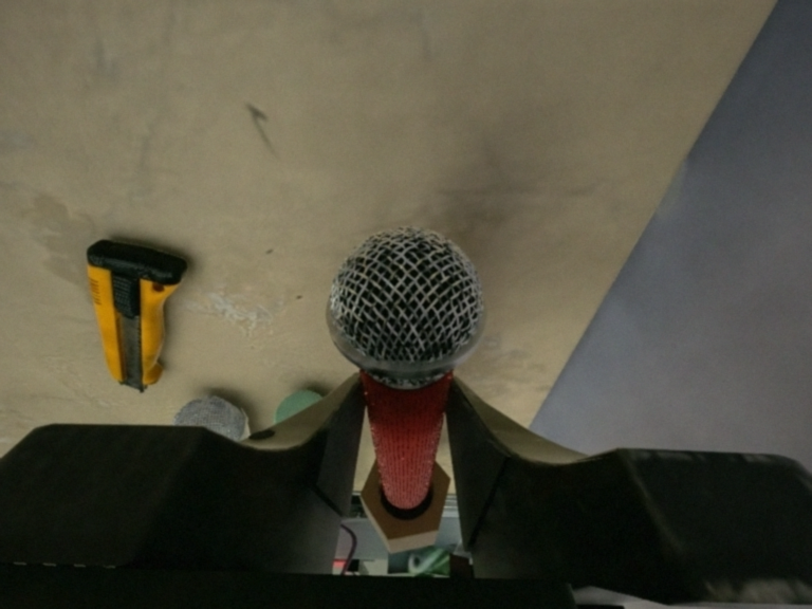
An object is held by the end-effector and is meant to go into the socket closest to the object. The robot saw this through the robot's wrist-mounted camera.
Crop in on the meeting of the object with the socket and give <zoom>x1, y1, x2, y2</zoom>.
<zoom>310, 360, 530, 580</zoom>
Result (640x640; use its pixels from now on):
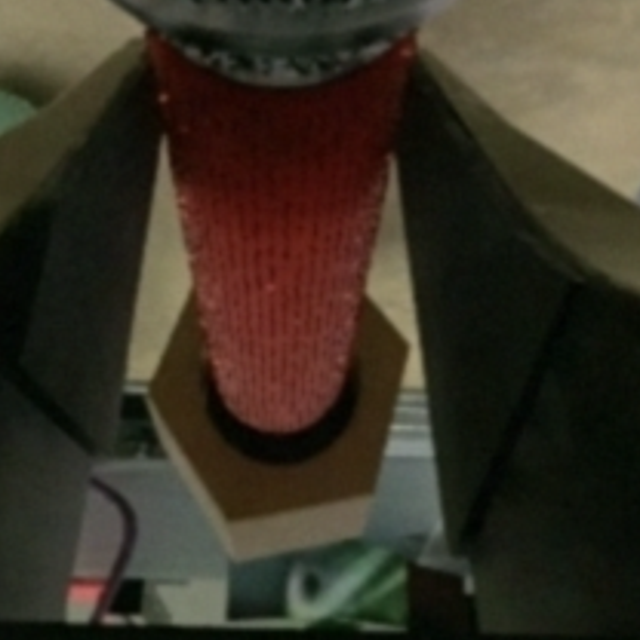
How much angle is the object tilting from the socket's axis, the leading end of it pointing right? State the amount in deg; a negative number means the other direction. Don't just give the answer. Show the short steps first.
Leading end at (279, 353)
50 mm back along its center line: (279, 295)
If it were straight, that would be at (278, 284)
The difference has a component of 0.6 px right
At about 4.15 px/mm, that's 0.6 / 4.15 = 0.1 mm
Its back end leans asin(0.1 / 50) = 0° that way
Final answer: 0
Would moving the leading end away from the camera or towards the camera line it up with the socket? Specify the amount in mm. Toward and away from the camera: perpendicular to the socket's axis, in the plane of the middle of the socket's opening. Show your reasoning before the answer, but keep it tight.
Leading end at (279, 353), socket at (280, 368)
Gap along the axis ≈ 2.4 mm
Pushed straight in, it lands at (279, 356)
Its miss has a component of 11.9 px away from the camera
Scale that way ≈ 3.94 px/mm
Offset = 11.9 / 3.94 = 3.0 mm
Final answer: 3.0 mm towards
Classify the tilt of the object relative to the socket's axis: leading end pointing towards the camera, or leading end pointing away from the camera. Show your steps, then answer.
If it were straight, the object would be seen about 17° from end-on
It's seen about 14° from end-on
Its back end leans 17 - 14 = 3° towards the camera, so its leading end points away from the camera
Final answer: Away
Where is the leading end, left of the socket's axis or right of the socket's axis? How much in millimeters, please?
0.4 mm left
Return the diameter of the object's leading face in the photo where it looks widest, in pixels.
151
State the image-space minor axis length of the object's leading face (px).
134
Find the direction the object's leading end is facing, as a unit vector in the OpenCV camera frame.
[0.00, 0.70, 0.71]
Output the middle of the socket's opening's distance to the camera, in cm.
28.9 cm
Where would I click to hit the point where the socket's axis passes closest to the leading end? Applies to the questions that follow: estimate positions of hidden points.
(280, 365)
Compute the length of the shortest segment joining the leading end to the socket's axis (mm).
3.0
